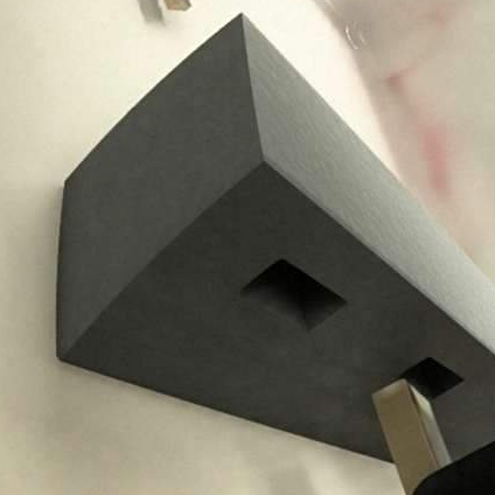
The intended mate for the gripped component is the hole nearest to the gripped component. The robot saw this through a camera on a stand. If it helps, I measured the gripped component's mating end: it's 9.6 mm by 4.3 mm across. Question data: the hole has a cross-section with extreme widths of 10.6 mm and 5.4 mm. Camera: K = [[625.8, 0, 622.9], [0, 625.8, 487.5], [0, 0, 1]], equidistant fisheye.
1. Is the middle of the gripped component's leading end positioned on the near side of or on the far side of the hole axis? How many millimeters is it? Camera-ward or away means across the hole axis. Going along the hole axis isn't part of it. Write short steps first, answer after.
Leading end at [400, 395], hole at [431, 379]
Gap along the axis ≈ 3.0 mm
Pushed straight in, it lands at [393, 375]
Its miss has a component of 18.1 px to the near side
Scale that way ≈ 3.72 px/mm
Offset = 18.1 / 3.72 = 4.9 mm
Answer: 4.9 mm to the near side
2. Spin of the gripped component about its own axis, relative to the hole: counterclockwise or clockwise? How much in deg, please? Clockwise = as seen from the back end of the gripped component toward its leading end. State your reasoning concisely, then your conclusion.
Across its leading end, its midline runs from [385, 403] to [417, 388]
Matched to the hole, that would run from [386, 404] to [415, 387]
So it's rolled about 11° clockwise
Answer: 11° clockwise
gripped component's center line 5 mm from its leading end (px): [414, 432]
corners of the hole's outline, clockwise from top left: [393, 378], [429, 355], [465, 380], [432, 399]
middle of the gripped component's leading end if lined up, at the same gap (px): [438, 398]
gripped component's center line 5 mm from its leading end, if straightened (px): [414, 432]
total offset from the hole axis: 6.4 mm
